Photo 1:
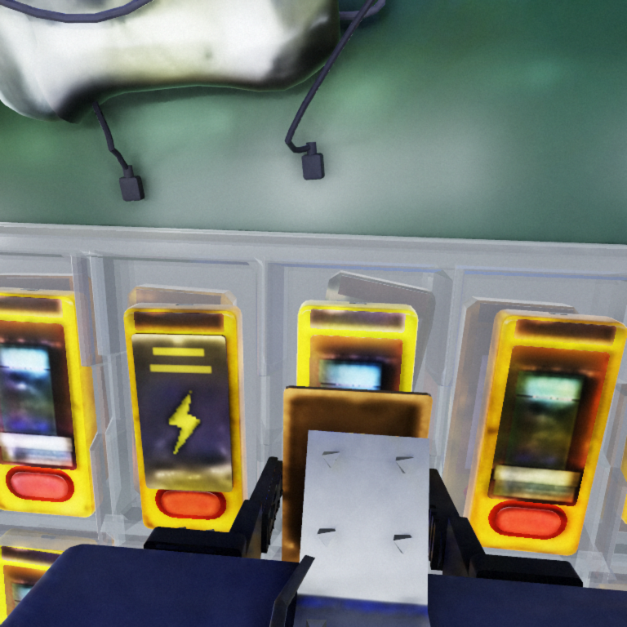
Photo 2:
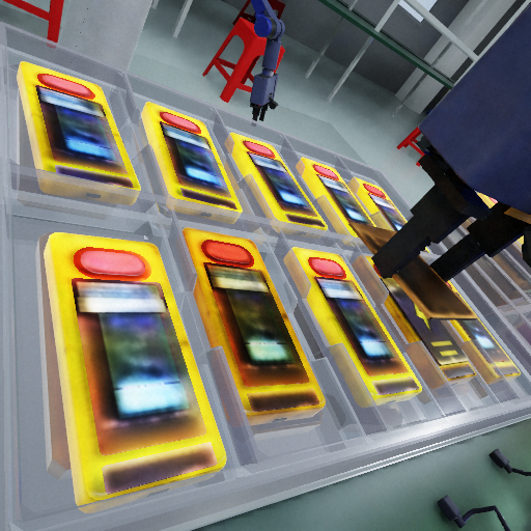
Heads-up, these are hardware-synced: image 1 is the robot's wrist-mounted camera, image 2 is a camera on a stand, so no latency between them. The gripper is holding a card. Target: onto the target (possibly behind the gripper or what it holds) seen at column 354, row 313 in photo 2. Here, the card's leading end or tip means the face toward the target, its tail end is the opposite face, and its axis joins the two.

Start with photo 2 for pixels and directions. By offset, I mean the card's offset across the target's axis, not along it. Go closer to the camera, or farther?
Farther.

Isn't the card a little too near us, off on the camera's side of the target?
Yes

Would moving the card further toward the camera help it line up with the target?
No

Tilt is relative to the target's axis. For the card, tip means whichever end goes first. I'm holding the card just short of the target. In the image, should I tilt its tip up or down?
Up

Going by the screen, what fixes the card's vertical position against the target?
Bring it higher

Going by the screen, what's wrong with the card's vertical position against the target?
It's low

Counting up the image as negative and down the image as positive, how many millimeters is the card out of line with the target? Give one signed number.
+4.0 mm
